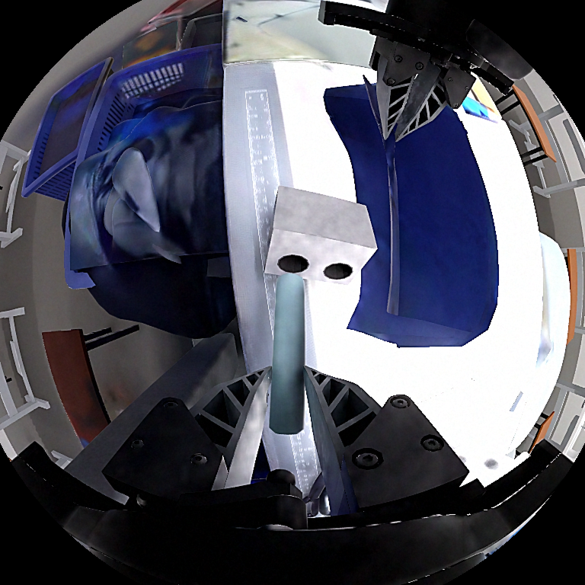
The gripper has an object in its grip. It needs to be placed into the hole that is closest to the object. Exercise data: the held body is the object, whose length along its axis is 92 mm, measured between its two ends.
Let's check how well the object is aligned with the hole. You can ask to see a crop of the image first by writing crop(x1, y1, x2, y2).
crop(170, 210, 350, 390)
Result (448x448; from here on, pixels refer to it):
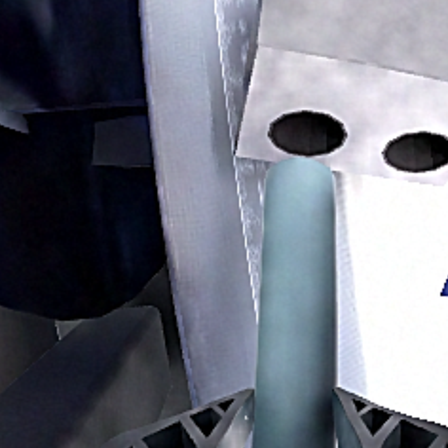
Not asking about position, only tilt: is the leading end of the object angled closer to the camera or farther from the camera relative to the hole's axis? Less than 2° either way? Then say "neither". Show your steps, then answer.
If it were straight, the object would be seen about 57° from end-on
It's seen about 57° from end-on
Its rear end leans 57 - 57 = 0°
So: neither
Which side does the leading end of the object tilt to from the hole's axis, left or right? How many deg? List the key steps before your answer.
Leading end at (300,169)
50 mm back along its center line: (295,362)
If it were straight, that would be at (291,362)
The difference has a component of 3.7 px right
At about 4.59 px/mm, that's 3.7 / 4.59 = 0.8 mm
Its rear end leans asin(0.8 / 50) = 1° that way, so its leading end points left
So: Left, 1°
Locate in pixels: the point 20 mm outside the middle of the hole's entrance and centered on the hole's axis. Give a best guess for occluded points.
(305,198)
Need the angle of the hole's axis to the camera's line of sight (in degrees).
54°
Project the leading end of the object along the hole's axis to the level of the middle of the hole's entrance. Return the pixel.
(301,131)
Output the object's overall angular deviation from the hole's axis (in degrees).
1°
